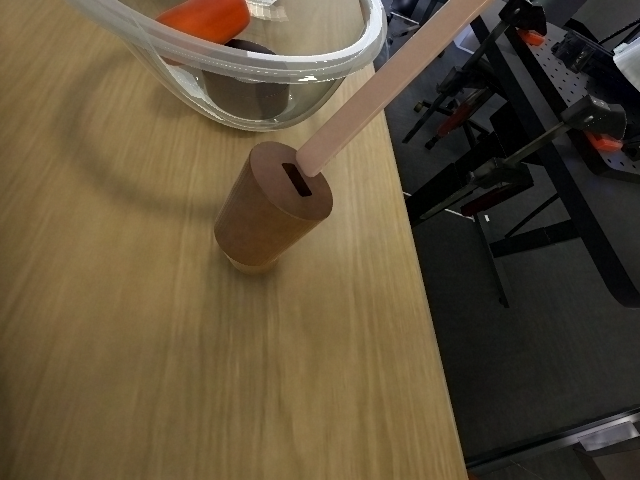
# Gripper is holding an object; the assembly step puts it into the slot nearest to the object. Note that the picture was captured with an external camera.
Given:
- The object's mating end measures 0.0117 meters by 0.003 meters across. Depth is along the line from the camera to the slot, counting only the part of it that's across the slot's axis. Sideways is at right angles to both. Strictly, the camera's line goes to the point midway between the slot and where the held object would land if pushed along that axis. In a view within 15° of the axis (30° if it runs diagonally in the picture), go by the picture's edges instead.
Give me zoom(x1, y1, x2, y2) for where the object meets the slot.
zoom(250, 70, 410, 230)
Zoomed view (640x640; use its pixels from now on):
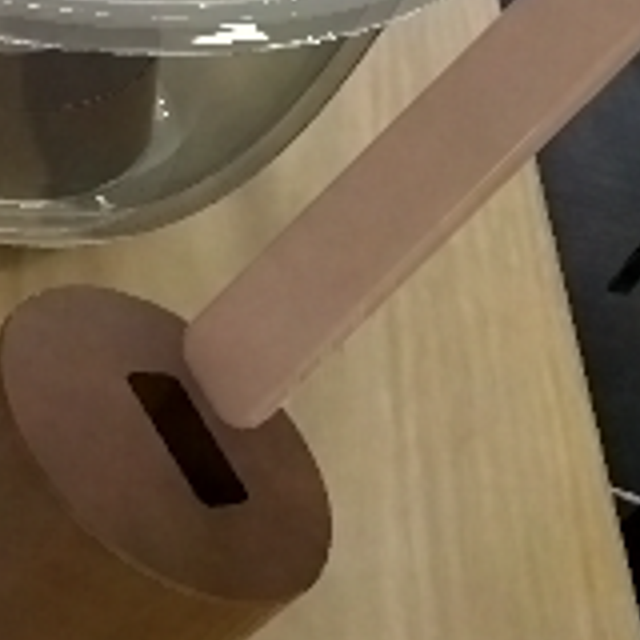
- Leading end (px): (207, 391)
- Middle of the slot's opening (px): (188, 438)
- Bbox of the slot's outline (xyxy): [121, 371, 252, 508]
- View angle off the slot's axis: 56°
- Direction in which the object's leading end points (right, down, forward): [-0.71, 0.47, 0.52]
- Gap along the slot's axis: 3.8 mm
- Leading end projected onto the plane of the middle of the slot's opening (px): (187, 417)
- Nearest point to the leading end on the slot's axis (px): (209, 412)
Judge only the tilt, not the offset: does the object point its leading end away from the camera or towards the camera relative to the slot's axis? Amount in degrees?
8° towards
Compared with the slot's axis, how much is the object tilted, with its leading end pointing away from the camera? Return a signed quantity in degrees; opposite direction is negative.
-8
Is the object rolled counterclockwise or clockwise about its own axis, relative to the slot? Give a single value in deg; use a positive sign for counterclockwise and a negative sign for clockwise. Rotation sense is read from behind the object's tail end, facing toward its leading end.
2
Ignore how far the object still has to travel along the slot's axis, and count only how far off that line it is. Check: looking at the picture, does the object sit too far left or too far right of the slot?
Too far left
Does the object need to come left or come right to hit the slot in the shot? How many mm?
Right, 1.4 mm
